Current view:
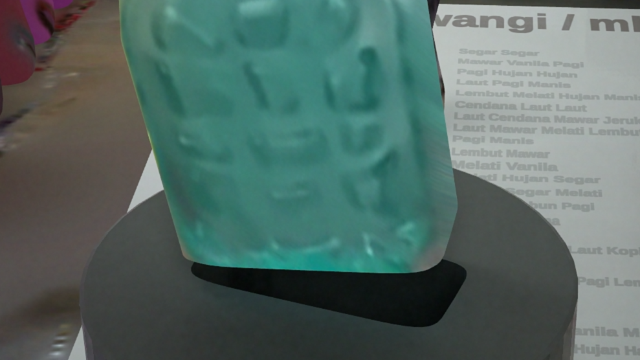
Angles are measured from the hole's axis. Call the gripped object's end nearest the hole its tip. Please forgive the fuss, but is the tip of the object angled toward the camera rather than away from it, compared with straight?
No
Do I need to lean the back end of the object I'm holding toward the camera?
No.
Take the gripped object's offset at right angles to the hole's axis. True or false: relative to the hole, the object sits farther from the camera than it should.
False
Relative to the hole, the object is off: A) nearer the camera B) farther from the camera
A
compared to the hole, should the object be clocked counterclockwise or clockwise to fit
clockwise
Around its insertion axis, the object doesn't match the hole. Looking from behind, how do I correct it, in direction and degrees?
Clockwise by 8°
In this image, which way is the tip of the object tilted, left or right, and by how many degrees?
Right, 8 degrees
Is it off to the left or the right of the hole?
left
